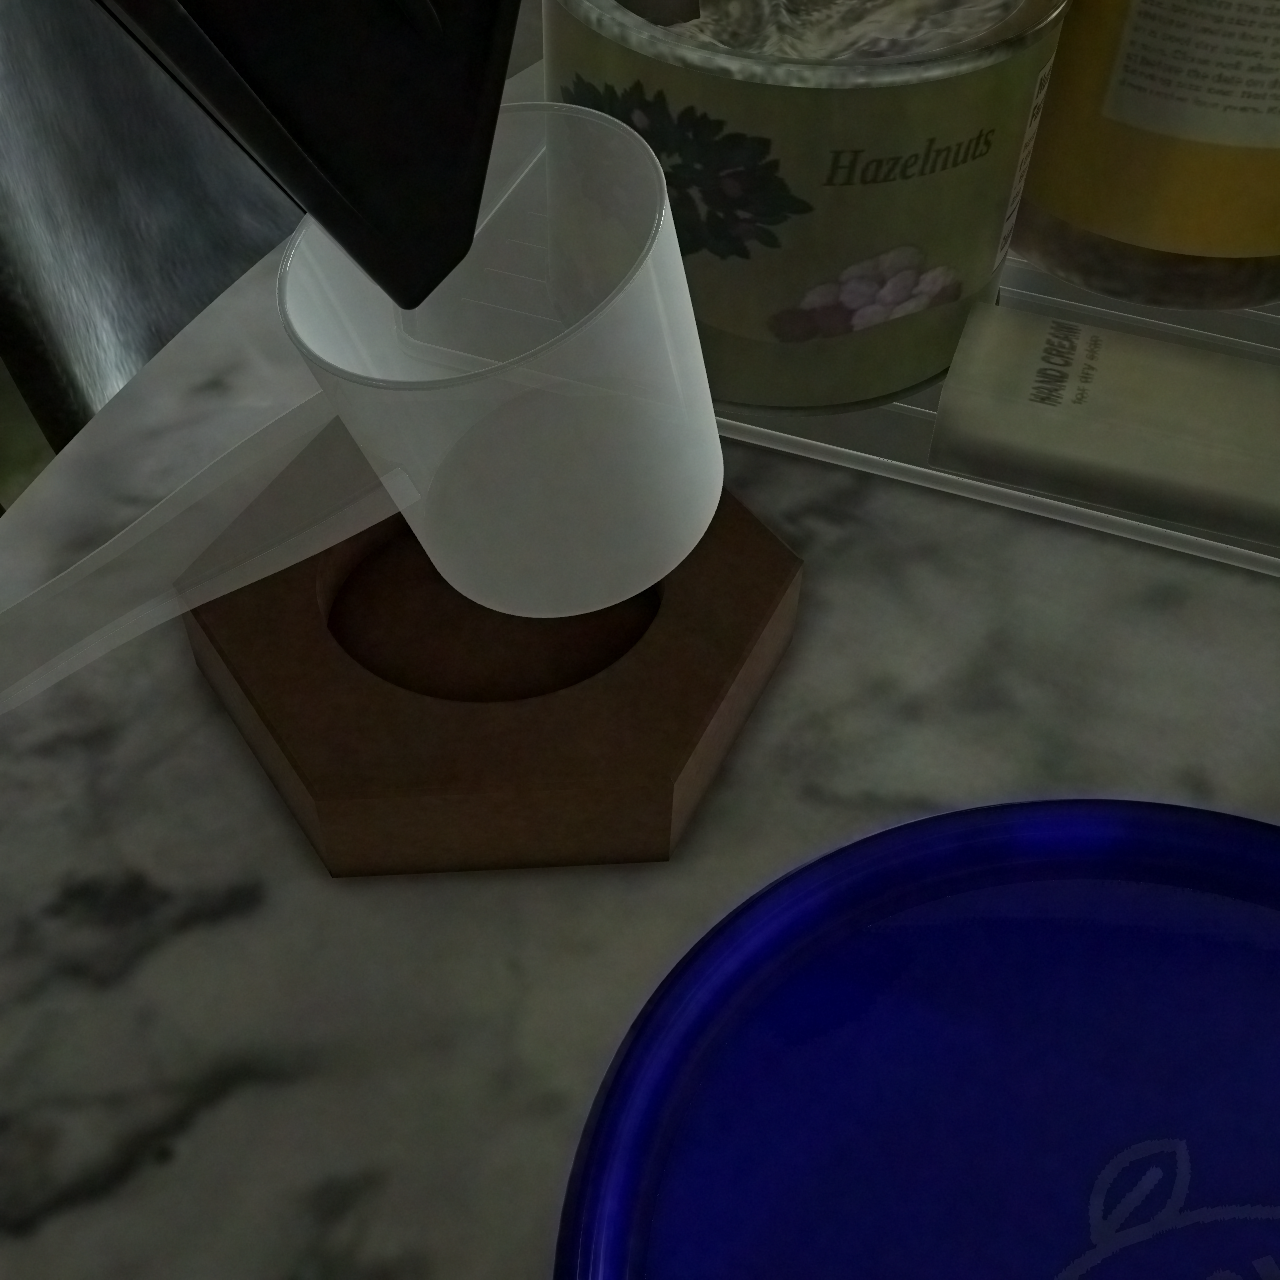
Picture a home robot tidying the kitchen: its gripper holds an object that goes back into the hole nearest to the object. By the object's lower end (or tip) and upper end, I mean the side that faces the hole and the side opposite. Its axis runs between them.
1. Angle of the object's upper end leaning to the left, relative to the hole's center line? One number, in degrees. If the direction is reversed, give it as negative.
14
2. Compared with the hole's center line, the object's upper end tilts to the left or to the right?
left
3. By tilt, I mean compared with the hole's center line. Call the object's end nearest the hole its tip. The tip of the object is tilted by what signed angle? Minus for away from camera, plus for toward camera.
-7°
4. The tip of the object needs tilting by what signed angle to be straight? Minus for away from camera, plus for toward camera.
+7°
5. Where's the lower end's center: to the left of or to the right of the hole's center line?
right
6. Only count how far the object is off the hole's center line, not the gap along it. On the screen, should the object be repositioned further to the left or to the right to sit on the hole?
It should be repositioned further to the left.
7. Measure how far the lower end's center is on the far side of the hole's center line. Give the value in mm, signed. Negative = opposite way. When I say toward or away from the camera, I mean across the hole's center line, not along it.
6
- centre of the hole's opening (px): [492, 569]
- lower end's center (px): [572, 495]
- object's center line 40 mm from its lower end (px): [491, 286]
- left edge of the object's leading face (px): [424, 523]
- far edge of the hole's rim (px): [491, 454]
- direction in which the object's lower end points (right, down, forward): [0.21, 0.54, 0.81]
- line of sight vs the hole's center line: 45°
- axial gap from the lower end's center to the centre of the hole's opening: 8 mm
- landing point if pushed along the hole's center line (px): [573, 538]
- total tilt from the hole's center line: 16°
